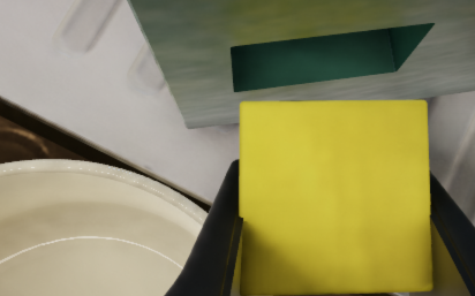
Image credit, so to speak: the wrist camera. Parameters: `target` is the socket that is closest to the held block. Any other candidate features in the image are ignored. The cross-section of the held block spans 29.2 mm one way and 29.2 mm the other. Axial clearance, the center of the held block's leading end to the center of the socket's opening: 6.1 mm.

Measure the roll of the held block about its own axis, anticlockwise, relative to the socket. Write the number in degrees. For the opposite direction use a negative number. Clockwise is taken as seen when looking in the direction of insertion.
3
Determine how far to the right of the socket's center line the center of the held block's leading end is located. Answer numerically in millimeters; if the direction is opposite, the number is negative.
-0.6
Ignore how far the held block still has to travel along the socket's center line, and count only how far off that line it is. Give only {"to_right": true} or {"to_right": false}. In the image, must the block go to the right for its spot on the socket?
{"to_right": true}
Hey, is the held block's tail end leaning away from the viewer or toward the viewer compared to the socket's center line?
Away
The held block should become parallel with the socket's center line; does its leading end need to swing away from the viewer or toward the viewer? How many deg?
4° away
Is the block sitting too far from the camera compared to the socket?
Yes
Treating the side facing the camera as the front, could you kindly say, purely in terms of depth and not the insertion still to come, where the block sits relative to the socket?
Behind it
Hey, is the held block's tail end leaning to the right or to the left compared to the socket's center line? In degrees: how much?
8° left
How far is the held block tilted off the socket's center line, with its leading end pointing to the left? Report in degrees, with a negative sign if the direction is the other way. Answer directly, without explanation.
-8
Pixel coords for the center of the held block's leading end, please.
[328, 109]
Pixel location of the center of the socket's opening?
[324, 61]
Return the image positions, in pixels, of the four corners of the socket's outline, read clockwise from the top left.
[230, 46], [436, 22], [396, 71], [233, 92]
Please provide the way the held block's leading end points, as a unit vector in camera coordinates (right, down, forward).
[-0.02, -0.99, 0.15]
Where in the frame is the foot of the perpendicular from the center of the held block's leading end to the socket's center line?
[330, 97]
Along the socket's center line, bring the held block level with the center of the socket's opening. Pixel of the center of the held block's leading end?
[323, 75]
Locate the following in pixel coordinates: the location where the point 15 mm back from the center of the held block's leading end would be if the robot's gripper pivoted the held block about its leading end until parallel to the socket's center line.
[342, 195]
